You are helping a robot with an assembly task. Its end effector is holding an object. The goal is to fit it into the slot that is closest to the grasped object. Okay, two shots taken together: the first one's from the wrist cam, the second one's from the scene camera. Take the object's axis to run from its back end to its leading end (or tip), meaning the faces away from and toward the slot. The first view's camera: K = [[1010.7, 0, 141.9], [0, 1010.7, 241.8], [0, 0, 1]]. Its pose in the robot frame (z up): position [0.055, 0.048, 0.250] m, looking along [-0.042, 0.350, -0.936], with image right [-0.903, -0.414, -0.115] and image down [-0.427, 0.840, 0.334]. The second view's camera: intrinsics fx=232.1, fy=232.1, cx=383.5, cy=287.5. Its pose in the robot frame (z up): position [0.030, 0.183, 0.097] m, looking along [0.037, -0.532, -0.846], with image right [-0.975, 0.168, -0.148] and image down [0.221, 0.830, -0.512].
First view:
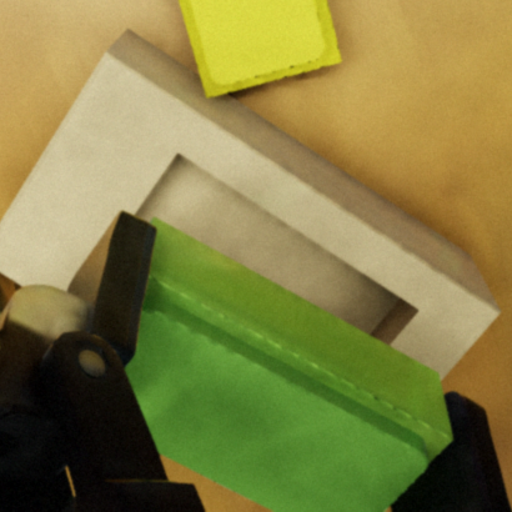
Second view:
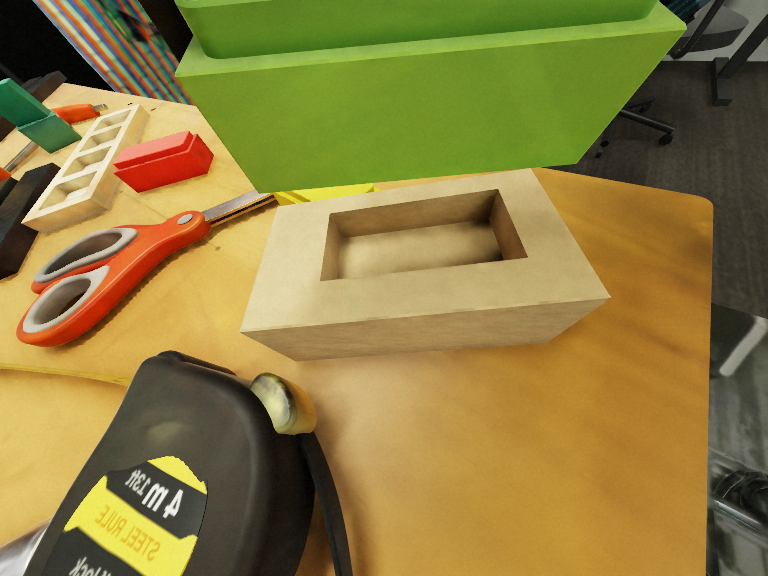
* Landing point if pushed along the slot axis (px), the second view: (413, 233)
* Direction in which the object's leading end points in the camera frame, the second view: [0.04, 0.38, 0.92]
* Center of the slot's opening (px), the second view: (414, 232)
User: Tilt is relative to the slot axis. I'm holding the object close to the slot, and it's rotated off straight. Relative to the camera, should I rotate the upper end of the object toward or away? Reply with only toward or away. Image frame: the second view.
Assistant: away
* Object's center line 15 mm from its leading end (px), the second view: (413, 35)
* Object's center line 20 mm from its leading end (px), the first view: (252, 420)
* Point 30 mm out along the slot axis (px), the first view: (256, 344)
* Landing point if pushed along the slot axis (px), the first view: (255, 288)
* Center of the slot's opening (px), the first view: (257, 287)
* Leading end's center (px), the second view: (408, 127)
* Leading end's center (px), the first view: (254, 352)
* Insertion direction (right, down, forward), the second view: [0.15, 0.51, 0.85]
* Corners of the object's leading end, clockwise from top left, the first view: (152, 215), (439, 372), (343, 473), (73, 333)
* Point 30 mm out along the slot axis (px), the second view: (409, 142)
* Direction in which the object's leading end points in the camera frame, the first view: [0.11, -0.50, 0.86]
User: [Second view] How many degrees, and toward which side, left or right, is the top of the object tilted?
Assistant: 6 degrees, right
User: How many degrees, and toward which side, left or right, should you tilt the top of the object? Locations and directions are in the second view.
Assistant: 6 degrees, left
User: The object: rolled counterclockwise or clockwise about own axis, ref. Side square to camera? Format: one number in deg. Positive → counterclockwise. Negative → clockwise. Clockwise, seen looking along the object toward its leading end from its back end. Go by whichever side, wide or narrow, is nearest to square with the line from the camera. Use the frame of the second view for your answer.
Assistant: +9
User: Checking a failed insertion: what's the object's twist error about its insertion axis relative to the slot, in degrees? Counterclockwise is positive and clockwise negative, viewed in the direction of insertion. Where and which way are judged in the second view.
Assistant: 2°
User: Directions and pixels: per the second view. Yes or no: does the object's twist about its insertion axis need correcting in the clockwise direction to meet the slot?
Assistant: Yes
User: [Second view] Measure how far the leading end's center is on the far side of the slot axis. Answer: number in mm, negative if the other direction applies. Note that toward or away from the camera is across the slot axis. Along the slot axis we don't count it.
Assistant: -0.4
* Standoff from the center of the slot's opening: 33.3 mm
